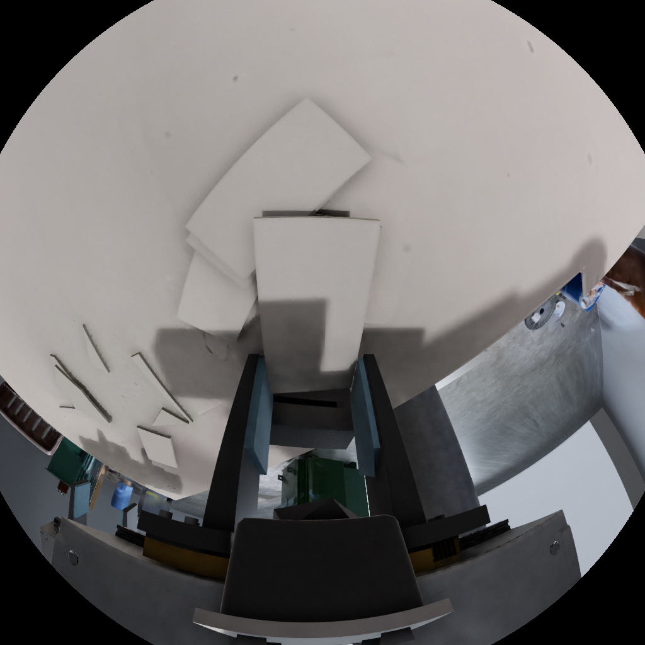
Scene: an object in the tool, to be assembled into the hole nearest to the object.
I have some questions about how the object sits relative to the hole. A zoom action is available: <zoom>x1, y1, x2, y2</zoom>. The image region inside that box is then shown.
<zoom>160, 140, 510, 490</zoom>
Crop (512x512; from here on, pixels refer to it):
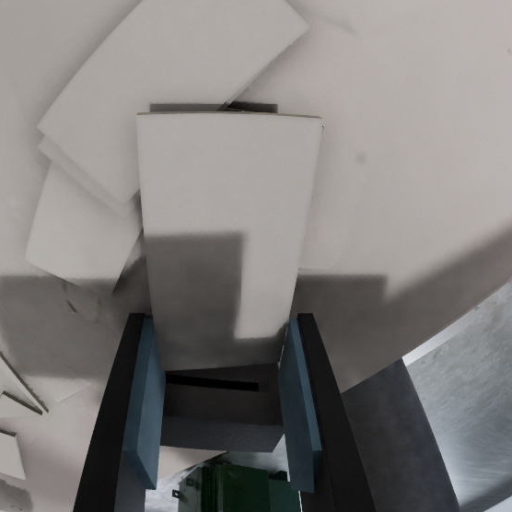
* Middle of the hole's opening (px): x=204, y=382
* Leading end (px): x=220, y=364
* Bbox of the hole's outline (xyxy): [148, 371, 259, 391]
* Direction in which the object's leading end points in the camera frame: [-0.06, 0.81, 0.58]
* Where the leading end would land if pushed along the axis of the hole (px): x=212, y=393
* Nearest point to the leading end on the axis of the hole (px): x=211, y=352
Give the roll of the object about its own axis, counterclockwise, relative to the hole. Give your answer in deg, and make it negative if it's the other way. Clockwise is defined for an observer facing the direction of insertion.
6.1
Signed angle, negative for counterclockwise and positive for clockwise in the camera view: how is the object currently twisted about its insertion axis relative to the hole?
-6.1°
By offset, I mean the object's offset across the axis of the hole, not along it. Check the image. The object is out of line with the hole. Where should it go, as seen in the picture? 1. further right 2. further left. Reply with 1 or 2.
2
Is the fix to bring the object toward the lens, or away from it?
Away from the lens, 3.9 mm.
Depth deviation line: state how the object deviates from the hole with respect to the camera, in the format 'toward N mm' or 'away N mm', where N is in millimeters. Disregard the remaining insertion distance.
toward 3.9 mm
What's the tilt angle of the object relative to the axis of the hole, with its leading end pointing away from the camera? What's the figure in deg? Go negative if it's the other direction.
2.5
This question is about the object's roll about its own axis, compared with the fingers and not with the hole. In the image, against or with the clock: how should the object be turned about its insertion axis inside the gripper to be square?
with the clock
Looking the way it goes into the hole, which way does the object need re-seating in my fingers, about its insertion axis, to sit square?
Clockwise
